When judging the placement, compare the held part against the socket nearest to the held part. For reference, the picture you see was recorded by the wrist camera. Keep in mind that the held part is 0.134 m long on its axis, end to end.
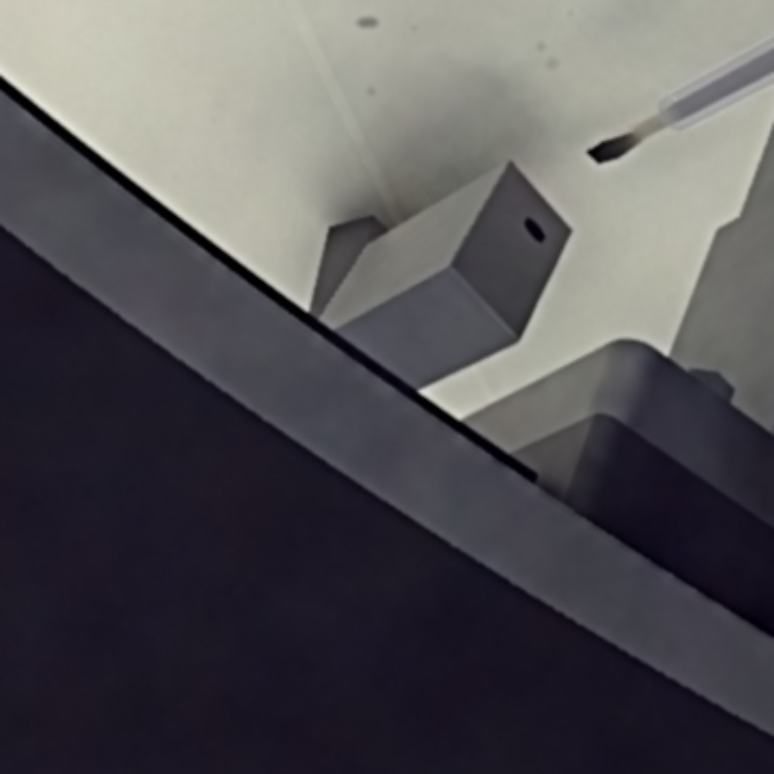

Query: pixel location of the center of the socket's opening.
(534,230)

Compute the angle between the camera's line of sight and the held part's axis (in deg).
38°

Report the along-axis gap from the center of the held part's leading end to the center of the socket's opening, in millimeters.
15.8 mm

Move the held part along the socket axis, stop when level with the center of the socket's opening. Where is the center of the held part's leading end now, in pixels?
(525,195)

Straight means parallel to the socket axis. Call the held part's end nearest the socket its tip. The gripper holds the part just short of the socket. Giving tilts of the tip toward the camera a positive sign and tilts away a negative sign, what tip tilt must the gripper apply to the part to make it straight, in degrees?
+19°

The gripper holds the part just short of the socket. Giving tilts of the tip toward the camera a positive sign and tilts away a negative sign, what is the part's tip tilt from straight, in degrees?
-19°

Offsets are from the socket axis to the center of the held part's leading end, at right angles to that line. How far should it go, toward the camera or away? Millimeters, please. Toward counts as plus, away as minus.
+2.7 mm

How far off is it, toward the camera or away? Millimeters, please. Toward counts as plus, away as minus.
-2.7 mm

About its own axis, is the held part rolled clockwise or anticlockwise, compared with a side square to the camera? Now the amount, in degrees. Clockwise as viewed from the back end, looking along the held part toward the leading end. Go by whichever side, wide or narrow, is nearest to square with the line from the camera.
Hard to tell from this view: somewhere between 5° anticlockwise and 39° anticlockwise. I'd look again from closer, or from another side.

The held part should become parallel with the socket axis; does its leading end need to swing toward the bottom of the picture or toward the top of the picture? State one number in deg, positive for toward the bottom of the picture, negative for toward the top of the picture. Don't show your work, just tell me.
1
